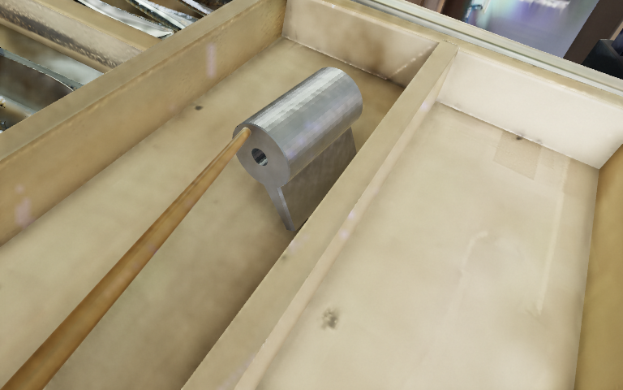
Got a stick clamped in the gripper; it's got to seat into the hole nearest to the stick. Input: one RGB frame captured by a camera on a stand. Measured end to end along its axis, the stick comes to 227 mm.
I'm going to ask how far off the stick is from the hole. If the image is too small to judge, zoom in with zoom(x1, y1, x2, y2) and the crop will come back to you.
zoom(180, 60, 290, 170)
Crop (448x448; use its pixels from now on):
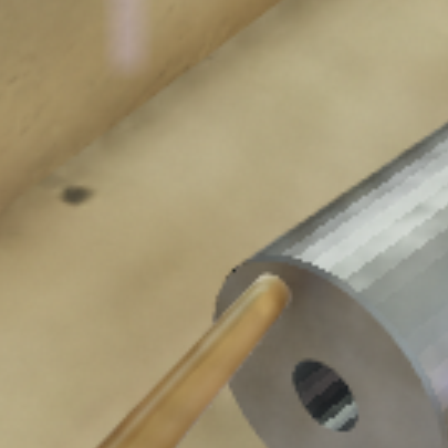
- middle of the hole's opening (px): (325, 396)
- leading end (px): (275, 289)
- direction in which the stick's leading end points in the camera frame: [0.45, -0.69, 0.57]
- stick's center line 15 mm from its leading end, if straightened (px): (141, 384)
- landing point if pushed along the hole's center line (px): (282, 284)
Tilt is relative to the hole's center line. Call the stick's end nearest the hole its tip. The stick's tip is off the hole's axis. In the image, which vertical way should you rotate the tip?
Down
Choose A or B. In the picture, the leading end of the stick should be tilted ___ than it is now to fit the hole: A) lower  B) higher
A
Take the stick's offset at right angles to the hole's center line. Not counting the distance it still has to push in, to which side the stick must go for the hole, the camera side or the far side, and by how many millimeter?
To the far side, 5 mm.
